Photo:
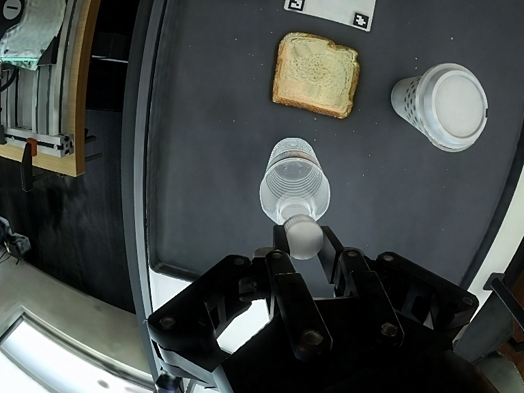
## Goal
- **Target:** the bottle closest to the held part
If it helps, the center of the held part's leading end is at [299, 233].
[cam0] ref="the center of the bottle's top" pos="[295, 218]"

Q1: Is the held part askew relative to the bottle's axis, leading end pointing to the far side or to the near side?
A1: Far side
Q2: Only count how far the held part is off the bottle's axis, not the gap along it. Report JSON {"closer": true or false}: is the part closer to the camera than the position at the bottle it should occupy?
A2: {"closer": false}
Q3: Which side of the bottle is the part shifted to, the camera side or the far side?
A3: The far side, 8.2 mm.
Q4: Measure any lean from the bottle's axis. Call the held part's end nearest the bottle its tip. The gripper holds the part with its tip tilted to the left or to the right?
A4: The tip is tilted to the left.
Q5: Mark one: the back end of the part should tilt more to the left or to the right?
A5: left
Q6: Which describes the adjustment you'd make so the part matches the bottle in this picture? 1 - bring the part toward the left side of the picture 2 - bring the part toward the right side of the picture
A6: 1
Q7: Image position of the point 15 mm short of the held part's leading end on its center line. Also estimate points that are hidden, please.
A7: [304, 240]
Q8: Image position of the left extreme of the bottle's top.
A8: [279, 219]
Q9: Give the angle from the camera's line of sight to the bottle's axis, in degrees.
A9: 26°
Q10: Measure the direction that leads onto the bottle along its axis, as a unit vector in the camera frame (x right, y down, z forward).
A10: [0.11, -0.36, 0.93]
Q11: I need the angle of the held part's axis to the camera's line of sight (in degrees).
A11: 19°
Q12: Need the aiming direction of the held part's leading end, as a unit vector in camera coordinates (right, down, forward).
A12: [-0.04, -0.14, 0.99]
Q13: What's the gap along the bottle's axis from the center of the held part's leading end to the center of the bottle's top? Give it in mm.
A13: 6.2 mm
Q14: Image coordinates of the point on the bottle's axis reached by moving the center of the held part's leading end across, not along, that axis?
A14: [295, 222]
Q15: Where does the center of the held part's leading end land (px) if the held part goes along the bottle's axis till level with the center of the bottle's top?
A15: [299, 229]
